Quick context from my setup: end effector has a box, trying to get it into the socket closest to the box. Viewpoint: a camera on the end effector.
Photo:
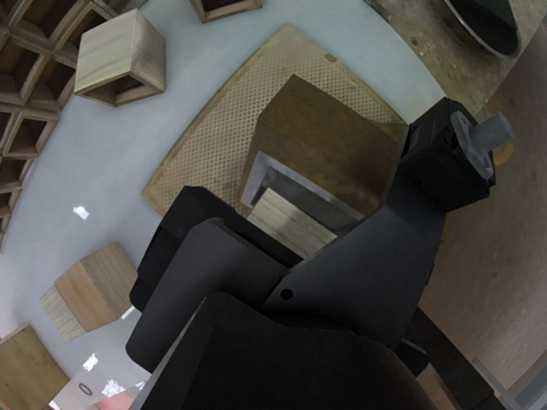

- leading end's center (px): (302, 233)
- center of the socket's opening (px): (304, 217)
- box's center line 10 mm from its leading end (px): (295, 243)
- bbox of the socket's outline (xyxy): [250, 165, 379, 248]
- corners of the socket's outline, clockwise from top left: (269, 165), (379, 234), (325, 248), (250, 204)
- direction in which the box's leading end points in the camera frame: [0.54, -0.79, 0.30]
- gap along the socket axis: 11.5 mm
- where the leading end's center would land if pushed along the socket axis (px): (308, 220)
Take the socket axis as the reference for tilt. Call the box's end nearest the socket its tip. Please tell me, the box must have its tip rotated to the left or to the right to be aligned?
To the left.
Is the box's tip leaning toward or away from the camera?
It's leaning toward the camera.
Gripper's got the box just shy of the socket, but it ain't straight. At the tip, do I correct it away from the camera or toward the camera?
Away
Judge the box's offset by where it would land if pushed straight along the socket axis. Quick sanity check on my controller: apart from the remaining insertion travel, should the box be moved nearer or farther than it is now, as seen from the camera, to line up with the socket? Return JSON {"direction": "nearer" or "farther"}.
{"direction": "nearer"}
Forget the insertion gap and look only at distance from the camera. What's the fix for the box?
Move it toward the camera.
